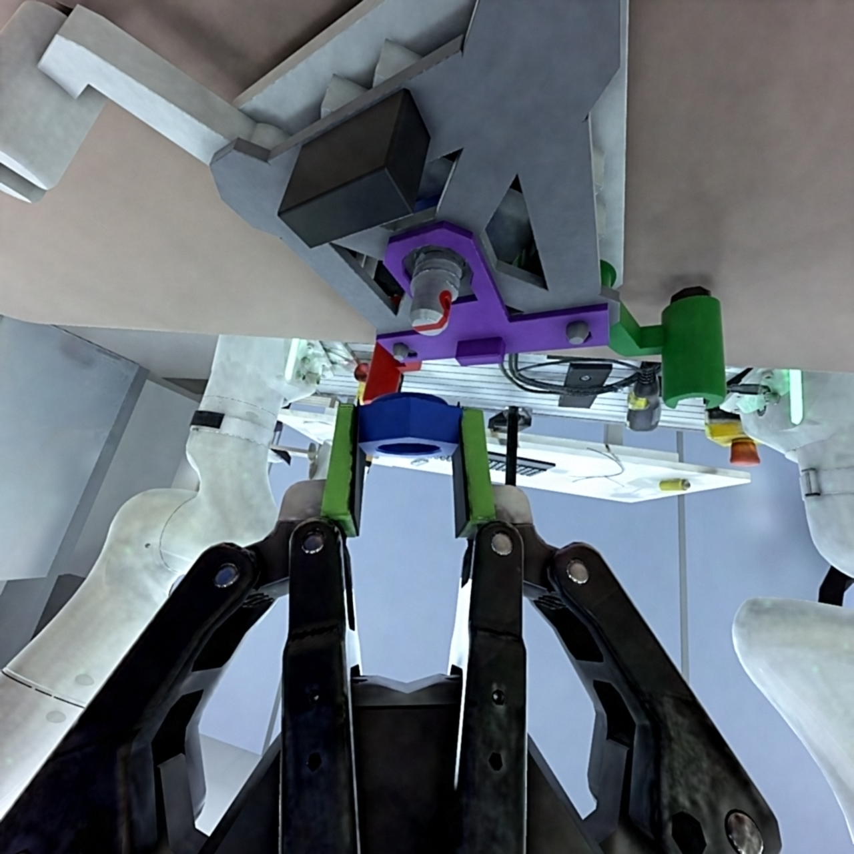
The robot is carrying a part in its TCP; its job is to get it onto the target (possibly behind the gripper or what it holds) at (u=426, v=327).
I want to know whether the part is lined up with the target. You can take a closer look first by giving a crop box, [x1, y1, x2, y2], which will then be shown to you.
[290, 240, 530, 480]
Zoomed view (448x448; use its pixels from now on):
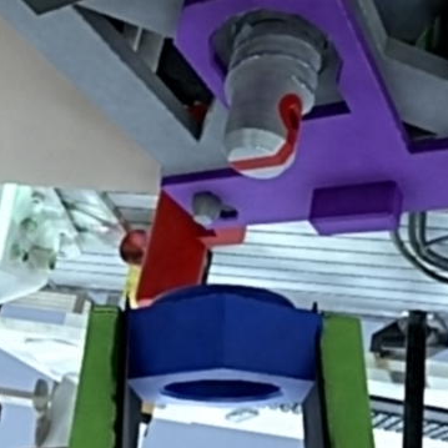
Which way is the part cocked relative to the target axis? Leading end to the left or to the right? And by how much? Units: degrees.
10 degrees left
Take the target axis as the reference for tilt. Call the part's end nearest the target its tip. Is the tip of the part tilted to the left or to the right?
The tip is tilted to the left.
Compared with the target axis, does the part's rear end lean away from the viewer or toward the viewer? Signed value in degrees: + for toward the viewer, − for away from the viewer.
0
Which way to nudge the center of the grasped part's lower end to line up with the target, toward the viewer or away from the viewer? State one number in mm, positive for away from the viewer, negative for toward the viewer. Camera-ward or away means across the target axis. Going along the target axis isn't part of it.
9.3
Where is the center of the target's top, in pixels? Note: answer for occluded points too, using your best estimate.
(255, 163)
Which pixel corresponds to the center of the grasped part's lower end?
(223, 307)
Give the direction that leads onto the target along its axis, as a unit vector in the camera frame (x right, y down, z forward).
[0.17, -0.95, 0.26]
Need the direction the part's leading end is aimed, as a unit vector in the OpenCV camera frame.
[0.00, -0.97, 0.25]
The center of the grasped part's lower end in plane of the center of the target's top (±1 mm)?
No
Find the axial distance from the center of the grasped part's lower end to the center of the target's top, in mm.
36.4
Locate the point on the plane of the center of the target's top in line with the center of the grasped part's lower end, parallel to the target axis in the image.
(257, 138)
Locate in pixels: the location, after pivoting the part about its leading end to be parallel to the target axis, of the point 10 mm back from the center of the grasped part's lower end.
(213, 358)
